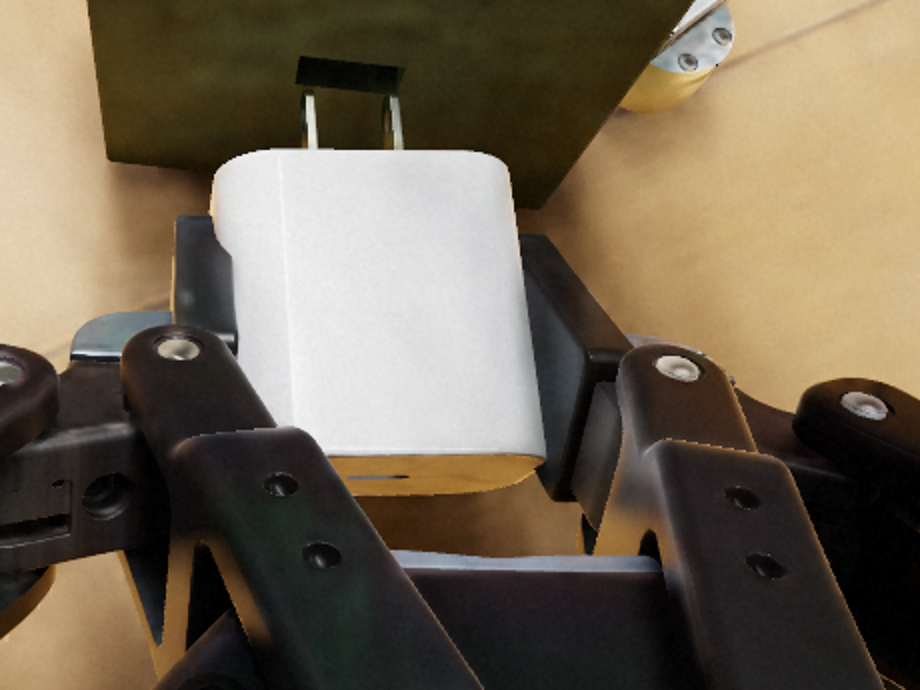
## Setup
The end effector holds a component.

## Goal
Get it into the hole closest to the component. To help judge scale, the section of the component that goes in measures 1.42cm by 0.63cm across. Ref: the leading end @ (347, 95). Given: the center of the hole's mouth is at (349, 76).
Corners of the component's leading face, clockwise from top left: (304, 84), (398, 86), (389, 106), (298, 105)
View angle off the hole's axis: 59°
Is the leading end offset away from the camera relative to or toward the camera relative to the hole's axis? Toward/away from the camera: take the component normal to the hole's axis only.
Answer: Toward
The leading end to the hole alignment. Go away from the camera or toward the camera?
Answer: Away
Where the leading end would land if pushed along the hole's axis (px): (350, 65)
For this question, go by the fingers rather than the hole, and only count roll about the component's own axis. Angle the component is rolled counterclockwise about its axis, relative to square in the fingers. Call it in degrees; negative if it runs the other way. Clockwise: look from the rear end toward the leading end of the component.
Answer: 1
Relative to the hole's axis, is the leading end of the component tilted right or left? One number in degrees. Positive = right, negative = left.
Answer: -7
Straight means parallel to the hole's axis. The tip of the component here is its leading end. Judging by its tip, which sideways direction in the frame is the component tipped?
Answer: Left
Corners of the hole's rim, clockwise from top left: (299, 55), (406, 67), (396, 95), (294, 84)
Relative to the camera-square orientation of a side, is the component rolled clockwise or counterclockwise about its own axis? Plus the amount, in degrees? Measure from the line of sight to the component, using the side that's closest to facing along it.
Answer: Clockwise, 12°
